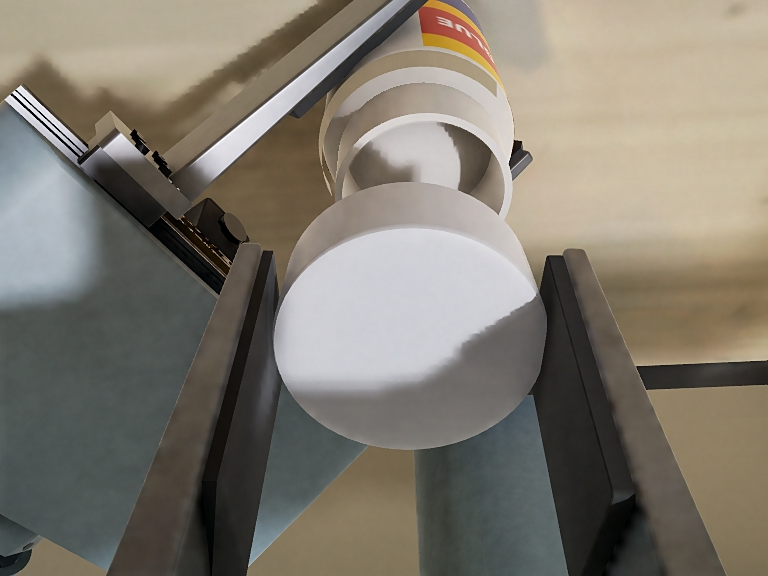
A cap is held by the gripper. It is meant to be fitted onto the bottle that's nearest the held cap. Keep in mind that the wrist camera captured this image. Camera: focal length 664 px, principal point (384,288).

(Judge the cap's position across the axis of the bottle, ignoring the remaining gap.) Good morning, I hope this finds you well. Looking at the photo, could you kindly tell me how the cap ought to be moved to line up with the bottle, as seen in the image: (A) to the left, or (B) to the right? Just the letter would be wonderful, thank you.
B
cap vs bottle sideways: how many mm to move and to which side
5 mm, right
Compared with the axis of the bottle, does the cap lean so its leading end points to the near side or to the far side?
far side
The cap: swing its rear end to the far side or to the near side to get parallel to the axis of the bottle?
far side
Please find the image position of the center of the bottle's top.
(423,196)
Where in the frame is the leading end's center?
(407,296)
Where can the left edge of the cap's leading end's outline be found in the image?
(286,304)
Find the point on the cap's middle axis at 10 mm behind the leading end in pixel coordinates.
(408,322)
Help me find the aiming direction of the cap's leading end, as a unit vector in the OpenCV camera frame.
[0.00, -0.52, 0.86]
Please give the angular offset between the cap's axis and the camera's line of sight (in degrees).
32
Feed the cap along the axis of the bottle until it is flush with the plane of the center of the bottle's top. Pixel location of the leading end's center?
(403,197)
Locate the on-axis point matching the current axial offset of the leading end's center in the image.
(431,296)
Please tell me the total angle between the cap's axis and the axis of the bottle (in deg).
8
